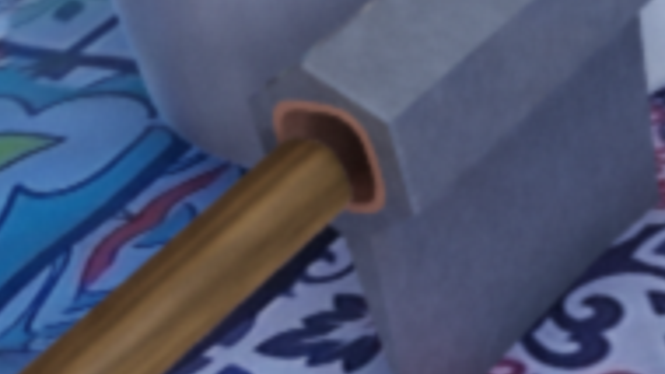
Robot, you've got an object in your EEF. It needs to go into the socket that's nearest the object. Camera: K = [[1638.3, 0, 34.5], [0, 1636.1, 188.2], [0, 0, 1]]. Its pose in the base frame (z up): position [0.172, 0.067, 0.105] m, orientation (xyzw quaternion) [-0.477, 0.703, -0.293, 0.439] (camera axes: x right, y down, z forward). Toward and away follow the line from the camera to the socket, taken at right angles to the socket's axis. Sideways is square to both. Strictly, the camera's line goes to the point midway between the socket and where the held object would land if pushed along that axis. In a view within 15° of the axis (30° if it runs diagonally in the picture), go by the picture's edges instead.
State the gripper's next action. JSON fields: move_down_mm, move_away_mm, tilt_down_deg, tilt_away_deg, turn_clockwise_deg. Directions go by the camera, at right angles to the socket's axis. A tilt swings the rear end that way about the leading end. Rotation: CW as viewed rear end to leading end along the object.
{"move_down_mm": -0.3, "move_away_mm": -0.5, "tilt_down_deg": -1, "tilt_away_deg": -10, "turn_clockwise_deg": 0}

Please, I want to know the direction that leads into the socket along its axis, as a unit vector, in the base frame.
[0.53, -0.85, 0.00]

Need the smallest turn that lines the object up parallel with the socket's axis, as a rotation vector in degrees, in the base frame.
[6, 4, 7]

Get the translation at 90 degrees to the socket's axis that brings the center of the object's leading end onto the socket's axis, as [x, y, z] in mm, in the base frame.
[-0.2, -0.1, 0.5]
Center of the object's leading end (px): [323, 165]
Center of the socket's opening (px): [327, 157]
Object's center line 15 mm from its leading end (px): [205, 271]
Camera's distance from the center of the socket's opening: 14.7 cm
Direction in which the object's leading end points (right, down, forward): [0.73, -0.61, 0.31]
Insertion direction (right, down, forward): [0.70, -0.54, 0.47]

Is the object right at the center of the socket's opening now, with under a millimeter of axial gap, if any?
Yes
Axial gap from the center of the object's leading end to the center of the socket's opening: 0.6 mm
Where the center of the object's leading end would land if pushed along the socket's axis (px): [327, 161]
